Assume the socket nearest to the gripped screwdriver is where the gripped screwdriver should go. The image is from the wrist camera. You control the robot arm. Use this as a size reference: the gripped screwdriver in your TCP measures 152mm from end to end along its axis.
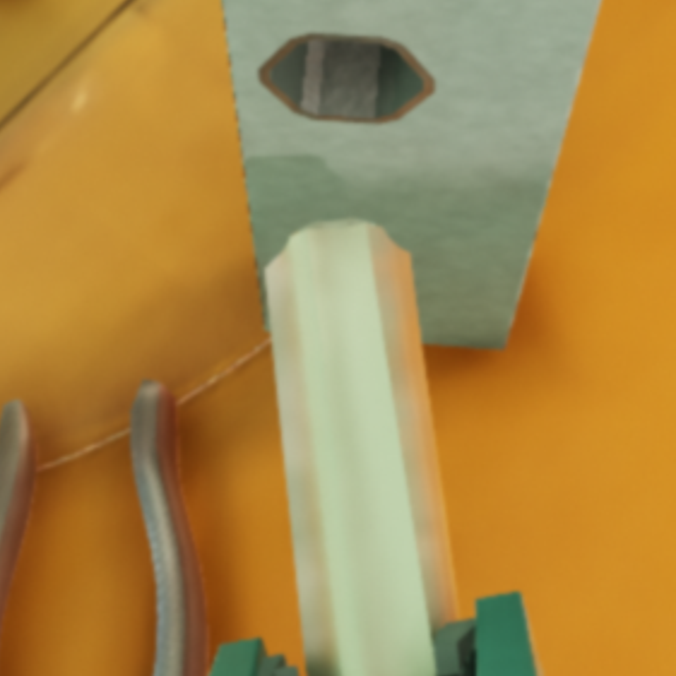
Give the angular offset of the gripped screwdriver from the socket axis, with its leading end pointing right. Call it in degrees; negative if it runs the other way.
-10

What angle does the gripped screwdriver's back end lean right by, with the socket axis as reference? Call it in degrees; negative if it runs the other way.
10

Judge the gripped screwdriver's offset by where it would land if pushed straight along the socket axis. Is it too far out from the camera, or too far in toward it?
Too far out from the camera, 1.7 mm.

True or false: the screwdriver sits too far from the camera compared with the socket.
True

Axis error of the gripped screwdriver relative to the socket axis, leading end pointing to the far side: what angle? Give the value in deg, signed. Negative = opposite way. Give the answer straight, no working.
12

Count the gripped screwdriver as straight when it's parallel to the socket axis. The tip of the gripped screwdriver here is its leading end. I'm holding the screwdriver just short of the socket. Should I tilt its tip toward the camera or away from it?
Toward the camera.

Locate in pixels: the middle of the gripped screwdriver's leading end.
[334, 244]

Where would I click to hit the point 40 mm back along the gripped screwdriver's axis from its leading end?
[381, 588]

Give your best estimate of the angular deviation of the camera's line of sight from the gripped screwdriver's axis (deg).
54 degrees

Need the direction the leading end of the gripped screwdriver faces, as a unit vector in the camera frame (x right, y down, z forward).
[-0.06, -0.79, 0.61]

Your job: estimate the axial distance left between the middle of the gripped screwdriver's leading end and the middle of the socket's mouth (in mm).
20.0 mm

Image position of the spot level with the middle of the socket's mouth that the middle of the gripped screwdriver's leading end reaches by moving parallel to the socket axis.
[348, 88]

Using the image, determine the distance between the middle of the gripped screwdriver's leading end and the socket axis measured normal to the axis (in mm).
1.7 mm
